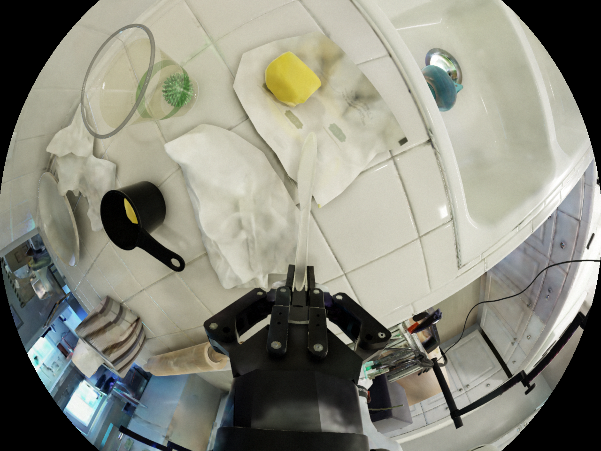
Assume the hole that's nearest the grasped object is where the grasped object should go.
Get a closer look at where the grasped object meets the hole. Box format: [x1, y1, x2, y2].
[260, 240, 360, 340]
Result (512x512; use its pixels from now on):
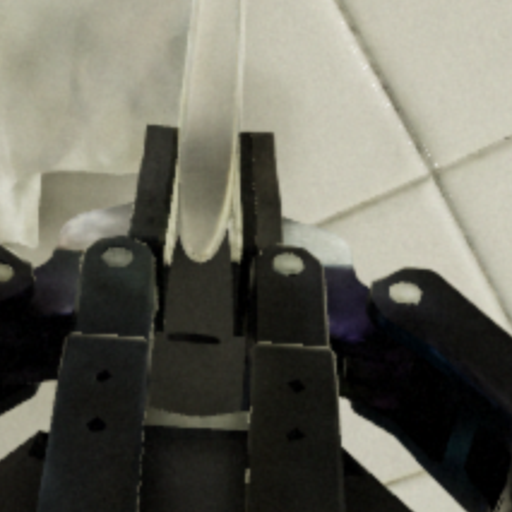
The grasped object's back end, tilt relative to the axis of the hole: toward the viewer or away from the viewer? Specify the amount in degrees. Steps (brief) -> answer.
If it were straight, the grasped object would be seen about 50° from end-on
It's seen about 51° from end-on
Its back end leans 51 - 50 = 1° away from the viewer, so its leading end points toward the viewer
=> Away, 1°
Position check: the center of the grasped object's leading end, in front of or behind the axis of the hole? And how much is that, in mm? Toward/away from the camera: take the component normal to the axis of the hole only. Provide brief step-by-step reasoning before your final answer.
Leading end at (198,260), hole at (193,338)
Gap along the axis ≈ 19.1 mm
Pushed straight in, it lands at (194,325)
Its miss has a component of 12.6 px away from the viewer
Scale that way ≈ 3.12 px/mm
Offset = 12.6 / 3.12 = 4.0 mm
=> Behind, 4.0 mm
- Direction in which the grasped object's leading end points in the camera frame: [-0.07, 0.93, 0.35]
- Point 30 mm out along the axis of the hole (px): (200,231)
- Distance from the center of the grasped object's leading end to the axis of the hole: 4.0 mm
